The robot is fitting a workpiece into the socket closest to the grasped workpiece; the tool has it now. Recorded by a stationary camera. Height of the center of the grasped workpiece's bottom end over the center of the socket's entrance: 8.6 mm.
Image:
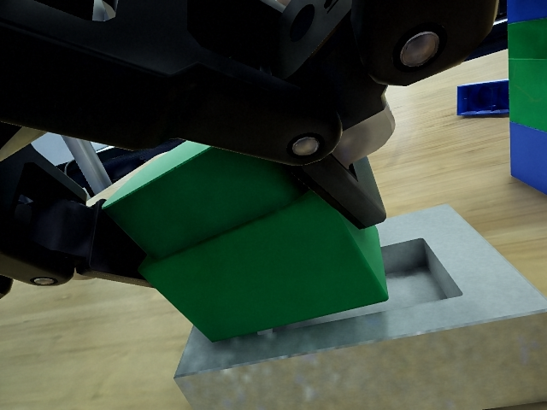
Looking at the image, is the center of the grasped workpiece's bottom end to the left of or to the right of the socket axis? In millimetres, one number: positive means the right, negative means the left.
-18
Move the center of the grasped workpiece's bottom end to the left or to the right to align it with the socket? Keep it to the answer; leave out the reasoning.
Right
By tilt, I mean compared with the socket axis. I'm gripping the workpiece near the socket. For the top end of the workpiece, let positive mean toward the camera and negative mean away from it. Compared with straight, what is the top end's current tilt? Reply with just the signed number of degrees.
3
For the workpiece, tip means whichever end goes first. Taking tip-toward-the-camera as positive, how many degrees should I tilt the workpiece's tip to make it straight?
3 degrees
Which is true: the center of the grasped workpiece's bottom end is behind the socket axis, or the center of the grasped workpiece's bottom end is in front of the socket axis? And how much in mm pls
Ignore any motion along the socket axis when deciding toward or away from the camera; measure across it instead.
5 mm in front
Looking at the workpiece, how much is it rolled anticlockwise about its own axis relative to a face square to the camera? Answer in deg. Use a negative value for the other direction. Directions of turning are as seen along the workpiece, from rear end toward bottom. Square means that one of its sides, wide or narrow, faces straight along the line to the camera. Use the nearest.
-33
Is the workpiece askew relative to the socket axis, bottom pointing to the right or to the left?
Right
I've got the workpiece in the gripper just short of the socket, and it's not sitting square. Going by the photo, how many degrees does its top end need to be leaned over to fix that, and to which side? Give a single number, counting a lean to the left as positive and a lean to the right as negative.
-14°
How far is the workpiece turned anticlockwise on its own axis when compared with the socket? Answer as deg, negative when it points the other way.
-10
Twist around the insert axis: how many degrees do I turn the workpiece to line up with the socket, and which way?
10°, counterclockwise
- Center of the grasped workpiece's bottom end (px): (294, 286)
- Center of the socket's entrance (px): (346, 282)
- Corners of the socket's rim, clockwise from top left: (265, 273), (422, 237), (464, 295), (257, 335)
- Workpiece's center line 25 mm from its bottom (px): (254, 234)
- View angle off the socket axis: 51°
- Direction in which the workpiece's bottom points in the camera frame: [0.52, 0.75, 0.41]
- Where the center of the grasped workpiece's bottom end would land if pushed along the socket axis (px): (300, 304)
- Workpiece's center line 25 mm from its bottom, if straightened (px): (272, 224)
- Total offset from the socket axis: 19 mm
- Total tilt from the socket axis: 14°
